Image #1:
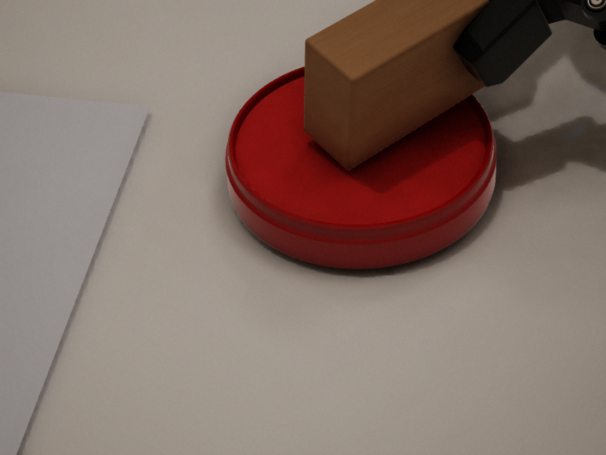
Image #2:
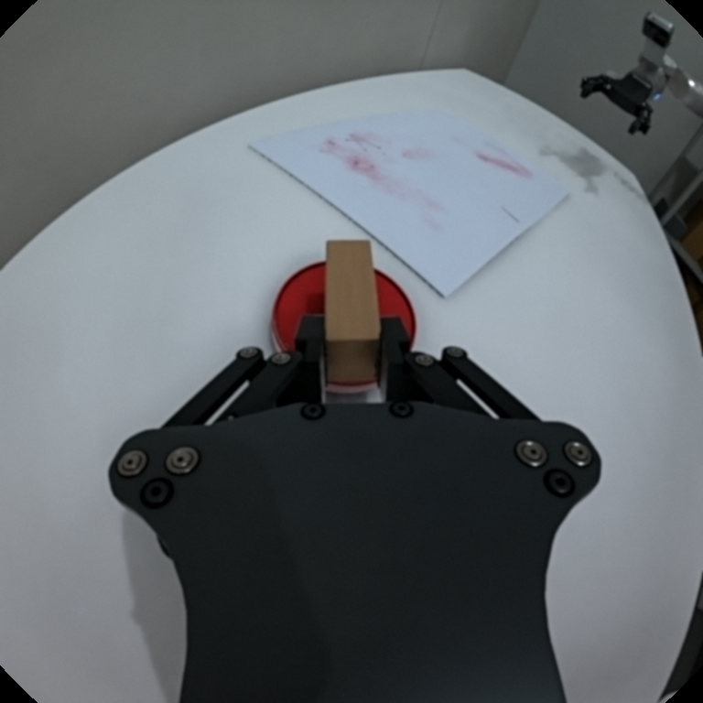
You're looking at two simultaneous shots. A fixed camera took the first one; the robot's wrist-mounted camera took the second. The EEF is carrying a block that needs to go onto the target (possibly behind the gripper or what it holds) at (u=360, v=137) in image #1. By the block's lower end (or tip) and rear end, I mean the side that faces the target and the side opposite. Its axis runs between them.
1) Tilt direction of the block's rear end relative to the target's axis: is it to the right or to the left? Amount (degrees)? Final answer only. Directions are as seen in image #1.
3.8° right
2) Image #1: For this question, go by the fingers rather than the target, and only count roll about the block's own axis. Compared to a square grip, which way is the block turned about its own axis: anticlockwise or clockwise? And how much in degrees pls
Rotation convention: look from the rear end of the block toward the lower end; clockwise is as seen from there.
1.5° anticlockwise
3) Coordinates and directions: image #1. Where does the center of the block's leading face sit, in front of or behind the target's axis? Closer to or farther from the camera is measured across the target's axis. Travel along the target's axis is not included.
Behind
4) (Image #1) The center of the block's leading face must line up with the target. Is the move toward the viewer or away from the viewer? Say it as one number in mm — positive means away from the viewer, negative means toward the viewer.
-7
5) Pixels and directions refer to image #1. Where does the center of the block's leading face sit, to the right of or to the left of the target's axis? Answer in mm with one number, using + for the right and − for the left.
+9
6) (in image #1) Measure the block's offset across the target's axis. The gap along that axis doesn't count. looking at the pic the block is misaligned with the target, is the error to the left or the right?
to the right
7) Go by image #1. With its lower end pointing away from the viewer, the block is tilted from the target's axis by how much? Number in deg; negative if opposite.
+7.4
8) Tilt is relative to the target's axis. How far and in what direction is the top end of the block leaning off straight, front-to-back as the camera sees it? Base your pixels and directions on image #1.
7.4° toward the camera
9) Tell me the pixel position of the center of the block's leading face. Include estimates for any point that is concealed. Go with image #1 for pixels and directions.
(396, 107)
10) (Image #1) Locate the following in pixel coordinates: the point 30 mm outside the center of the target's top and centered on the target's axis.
(356, 34)
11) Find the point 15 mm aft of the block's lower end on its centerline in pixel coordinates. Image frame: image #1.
(400, 62)
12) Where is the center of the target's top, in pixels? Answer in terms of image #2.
(347, 312)
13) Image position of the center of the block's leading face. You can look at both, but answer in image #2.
(348, 331)
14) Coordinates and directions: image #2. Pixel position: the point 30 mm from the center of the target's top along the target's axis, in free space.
(360, 265)
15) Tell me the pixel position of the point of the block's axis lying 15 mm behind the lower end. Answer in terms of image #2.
(349, 308)
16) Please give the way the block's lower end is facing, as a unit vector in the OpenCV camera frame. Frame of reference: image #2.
[-0.03, 0.50, 0.87]
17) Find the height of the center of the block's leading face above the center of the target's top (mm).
3
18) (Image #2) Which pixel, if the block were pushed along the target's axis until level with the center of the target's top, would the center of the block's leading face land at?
(347, 335)
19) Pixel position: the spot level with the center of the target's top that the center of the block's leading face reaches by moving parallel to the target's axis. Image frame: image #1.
(396, 117)
